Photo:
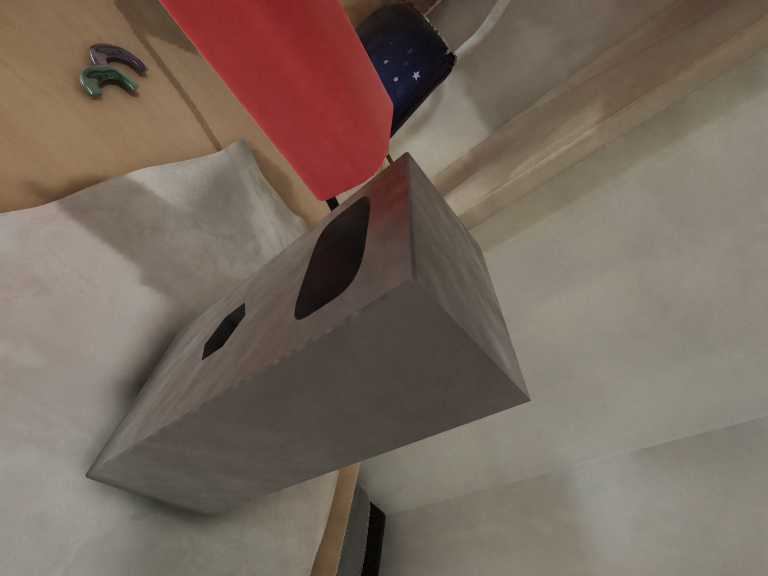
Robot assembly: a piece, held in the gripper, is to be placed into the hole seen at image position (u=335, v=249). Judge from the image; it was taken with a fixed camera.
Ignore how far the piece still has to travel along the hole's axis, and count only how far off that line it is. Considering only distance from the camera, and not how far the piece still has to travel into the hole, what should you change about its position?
Move it closer to the camera

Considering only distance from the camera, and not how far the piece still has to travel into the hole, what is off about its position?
It is too far from the camera

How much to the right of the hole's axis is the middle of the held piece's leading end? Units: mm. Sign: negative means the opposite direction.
22

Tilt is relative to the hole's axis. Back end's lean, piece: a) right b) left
a

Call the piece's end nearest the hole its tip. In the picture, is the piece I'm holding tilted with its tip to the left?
Yes

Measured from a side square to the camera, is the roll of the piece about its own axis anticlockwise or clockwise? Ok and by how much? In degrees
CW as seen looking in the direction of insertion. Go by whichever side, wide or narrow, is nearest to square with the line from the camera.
21° clockwise

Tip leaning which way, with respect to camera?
Away from the camera.

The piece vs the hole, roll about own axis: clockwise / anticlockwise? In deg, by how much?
7° clockwise
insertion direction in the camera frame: [0.63, 0.61, 0.48]
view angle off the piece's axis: 71°
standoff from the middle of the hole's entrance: 12 mm
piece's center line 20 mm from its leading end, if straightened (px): (299, 77)
